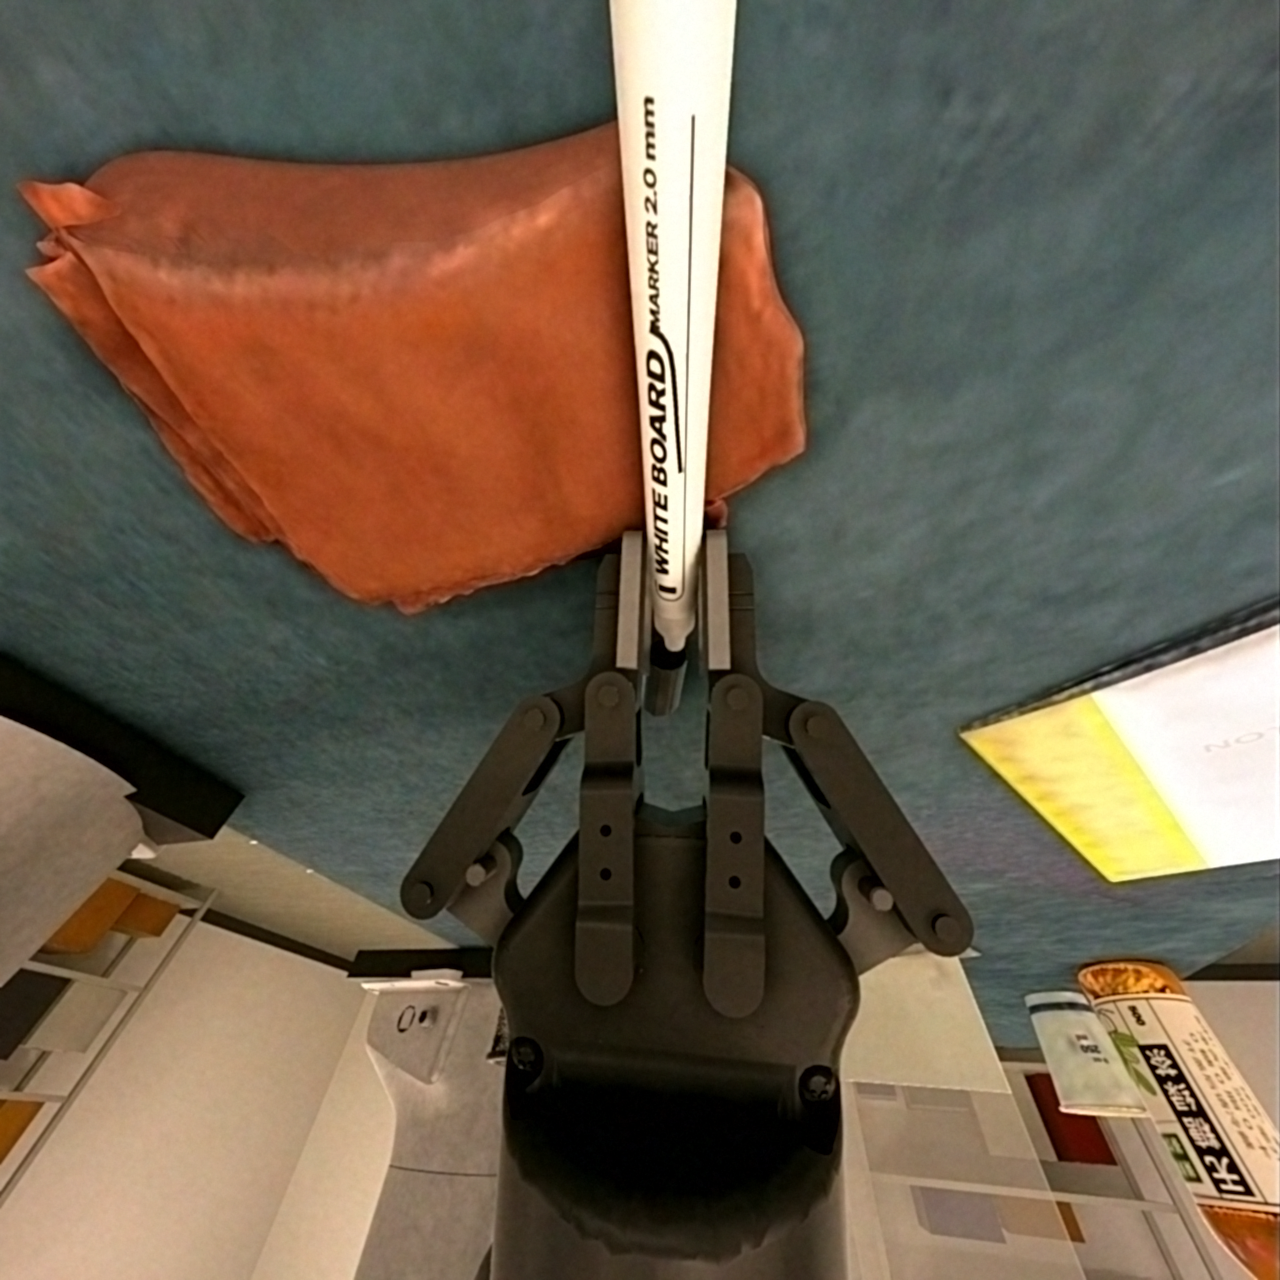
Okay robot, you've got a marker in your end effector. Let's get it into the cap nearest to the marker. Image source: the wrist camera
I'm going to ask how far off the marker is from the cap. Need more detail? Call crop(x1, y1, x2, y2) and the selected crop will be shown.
crop(630, 570, 760, 700)
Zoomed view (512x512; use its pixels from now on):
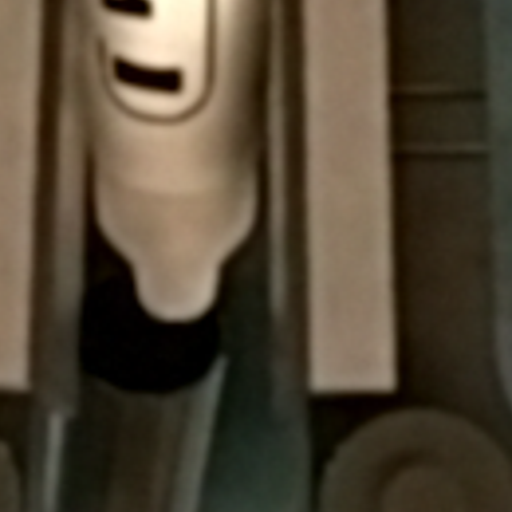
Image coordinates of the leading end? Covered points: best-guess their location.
(176, 333)
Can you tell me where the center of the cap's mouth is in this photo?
(143, 331)
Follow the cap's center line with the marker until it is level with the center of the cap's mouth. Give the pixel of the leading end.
(171, 357)
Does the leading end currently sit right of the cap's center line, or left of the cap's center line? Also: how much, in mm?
Right, 2.9 mm
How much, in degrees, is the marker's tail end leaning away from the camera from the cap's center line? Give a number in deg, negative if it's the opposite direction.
-2
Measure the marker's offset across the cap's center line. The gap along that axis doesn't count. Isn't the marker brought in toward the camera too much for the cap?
Yes
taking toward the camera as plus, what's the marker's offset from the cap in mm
+2.4 mm
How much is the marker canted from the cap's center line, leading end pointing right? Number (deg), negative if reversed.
6
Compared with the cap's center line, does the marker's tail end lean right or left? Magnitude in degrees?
Left, 6°
